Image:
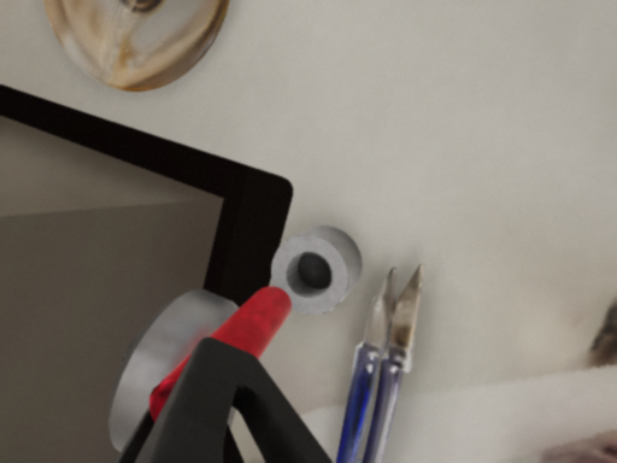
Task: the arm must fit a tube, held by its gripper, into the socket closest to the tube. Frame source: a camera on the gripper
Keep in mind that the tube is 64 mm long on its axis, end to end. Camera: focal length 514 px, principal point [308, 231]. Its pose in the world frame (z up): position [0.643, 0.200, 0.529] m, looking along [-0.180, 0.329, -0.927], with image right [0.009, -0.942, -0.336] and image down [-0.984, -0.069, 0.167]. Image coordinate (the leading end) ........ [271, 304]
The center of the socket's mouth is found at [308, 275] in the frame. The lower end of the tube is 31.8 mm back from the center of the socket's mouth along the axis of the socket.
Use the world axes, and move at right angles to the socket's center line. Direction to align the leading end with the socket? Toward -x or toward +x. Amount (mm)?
1.7 mm +x

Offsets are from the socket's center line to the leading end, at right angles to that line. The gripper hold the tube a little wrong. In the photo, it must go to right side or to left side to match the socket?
Right side

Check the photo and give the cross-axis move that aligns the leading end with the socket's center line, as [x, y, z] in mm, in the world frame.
[1.7, -0.9, 0.0]

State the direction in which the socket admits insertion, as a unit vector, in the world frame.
[0.00, 0.00, -1.00]

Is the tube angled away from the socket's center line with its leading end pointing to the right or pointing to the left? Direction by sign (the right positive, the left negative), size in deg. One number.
-5

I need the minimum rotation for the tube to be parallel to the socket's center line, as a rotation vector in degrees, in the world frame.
[-5, 4, 0]

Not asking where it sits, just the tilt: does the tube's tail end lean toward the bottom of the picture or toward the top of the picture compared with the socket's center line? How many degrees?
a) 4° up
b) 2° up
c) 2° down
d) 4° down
d

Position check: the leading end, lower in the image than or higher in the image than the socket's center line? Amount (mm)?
1.7 mm lower
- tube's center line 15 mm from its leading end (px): [255, 324]
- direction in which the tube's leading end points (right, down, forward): [0.25, -0.24, 0.94]
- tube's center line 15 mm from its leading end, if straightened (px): [250, 320]
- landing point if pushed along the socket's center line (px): [306, 279]
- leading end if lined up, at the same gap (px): [274, 300]
